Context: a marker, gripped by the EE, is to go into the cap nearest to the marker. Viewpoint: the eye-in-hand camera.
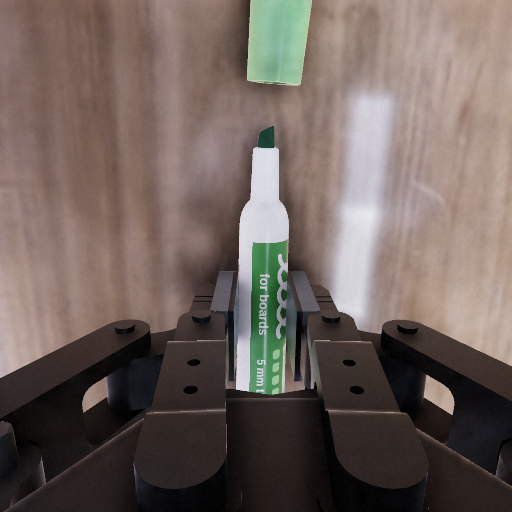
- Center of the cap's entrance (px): [273, 82]
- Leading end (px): [269, 125]
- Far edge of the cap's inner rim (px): [273, 83]
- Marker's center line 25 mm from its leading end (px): [267, 206]
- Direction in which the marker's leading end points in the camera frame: [0.02, -0.95, -0.30]
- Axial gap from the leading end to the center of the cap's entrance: 12 mm
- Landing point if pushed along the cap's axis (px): [273, 83]

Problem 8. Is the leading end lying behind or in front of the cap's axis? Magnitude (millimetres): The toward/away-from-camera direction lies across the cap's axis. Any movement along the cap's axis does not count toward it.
Hard to tell from this view: somewhere between 3 mm in front and 19 mm behind. A closer look or another angle would help.

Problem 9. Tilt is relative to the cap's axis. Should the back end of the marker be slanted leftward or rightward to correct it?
It should be slanted leftward.
